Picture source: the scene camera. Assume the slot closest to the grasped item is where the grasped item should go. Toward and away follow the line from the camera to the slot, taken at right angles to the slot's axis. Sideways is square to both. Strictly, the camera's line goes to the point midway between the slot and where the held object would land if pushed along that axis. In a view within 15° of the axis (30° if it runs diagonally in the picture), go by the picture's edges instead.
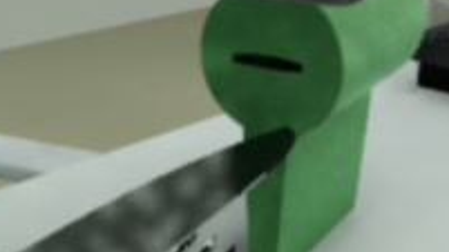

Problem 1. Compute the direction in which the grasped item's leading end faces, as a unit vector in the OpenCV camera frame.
[0.65, -0.32, 0.69]
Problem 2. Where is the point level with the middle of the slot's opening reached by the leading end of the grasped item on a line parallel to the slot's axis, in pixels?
(313, 113)
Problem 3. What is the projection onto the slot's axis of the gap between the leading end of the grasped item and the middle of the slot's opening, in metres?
0.010 m
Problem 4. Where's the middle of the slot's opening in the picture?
(265, 62)
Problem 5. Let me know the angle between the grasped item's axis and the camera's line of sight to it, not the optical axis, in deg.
35.8°
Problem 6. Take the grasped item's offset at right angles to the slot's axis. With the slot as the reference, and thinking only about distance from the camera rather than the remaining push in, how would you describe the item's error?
Closer to the camera than the target
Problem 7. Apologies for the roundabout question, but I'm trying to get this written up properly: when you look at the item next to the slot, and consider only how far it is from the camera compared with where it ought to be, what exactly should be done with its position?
Move it farther from the camera
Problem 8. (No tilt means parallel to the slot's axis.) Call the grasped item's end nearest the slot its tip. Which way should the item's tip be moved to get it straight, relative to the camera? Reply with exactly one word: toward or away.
away
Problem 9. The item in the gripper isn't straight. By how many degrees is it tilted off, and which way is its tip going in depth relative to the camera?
1.7°, tip toward the camera
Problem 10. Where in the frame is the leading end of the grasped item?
(290, 128)
